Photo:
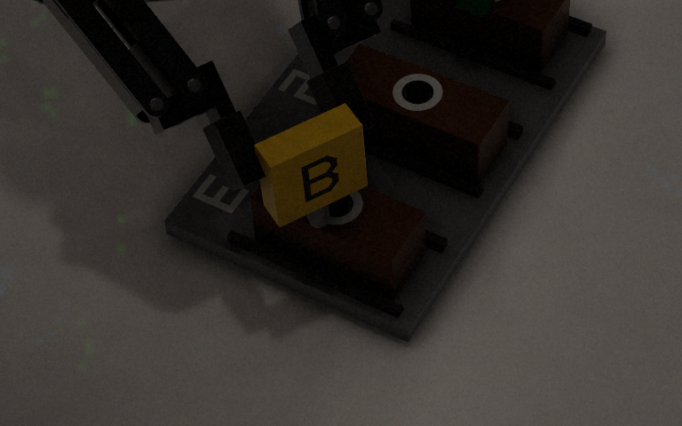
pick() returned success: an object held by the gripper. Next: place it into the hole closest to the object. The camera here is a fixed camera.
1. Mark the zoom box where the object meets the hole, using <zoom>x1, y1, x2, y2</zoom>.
<zoom>240, 120, 380, 260</zoom>
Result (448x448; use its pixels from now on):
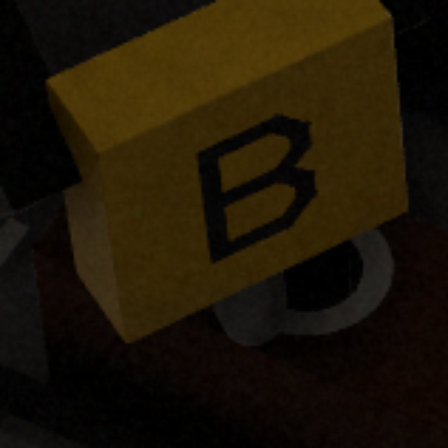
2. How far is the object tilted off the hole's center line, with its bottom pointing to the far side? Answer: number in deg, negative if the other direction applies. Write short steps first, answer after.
Bottom at (253, 326)
30 mm back along its center line: (224, 89)
If it were straight, that would be at (230, 90)
The difference has a component of 1.5 px to the far side
At about 9.71 px/mm, that's 1.5 / 9.71 = 0.2 mm
Its top leans asin(0.2 / 30) = 0° that way
Answer: 0
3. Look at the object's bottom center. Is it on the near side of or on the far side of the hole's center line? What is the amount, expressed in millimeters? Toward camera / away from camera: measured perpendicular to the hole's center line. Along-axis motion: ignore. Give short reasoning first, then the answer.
Bottom at (253, 326), hole at (308, 269)
Gap along the axis ≈ 1.7 mm
Pushed straight in, it lands at (254, 339)
Its miss has a component of 64.7 px to the near side
Scale that way ≈ 9.44 px/mm
Offset = 64.7 / 9.44 = 6.9 mm
Answer: Near side, 6.9 mm
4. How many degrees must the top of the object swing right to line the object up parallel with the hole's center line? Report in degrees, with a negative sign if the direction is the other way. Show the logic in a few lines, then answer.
Bottom at (253, 326)
30 mm back along its center line: (224, 89)
If it were straight, that would be at (230, 90)
The difference has a component of 6.5 px left
At about 12.8 px/mm, that's 6.5 / 12.8 = 0.5 mm
Its top leans asin(0.5 / 30) = 1° that way, so its bottom points right
Answer: 1
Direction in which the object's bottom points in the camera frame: [0.07, 0.62, 0.78]
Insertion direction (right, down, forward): [0.05, 0.62, 0.78]
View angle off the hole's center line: 39°
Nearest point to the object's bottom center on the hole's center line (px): (307, 256)
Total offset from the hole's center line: 8.5 mm
